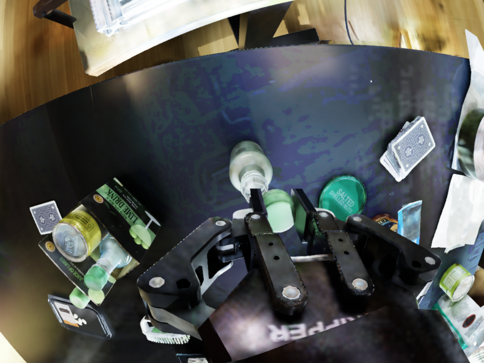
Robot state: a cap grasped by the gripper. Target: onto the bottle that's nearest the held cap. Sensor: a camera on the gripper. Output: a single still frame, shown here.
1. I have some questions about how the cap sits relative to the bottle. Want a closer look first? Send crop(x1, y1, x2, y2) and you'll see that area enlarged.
crop(220, 150, 320, 250)
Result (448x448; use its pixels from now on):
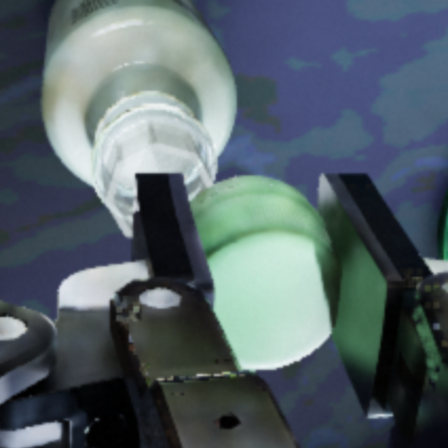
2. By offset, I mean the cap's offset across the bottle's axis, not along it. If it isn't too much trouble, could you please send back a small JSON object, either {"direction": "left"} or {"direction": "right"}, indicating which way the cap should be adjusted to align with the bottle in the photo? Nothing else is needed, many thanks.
{"direction": "left"}
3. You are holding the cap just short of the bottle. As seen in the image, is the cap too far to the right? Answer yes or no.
Yes
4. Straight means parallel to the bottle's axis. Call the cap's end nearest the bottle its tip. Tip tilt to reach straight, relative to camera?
5° away from the camera.
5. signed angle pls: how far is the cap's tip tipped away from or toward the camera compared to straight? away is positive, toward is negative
-5°
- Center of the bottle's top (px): (160, 195)
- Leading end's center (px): (245, 245)
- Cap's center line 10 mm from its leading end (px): (255, 275)
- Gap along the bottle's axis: 30.1 mm
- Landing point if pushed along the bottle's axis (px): (221, 184)
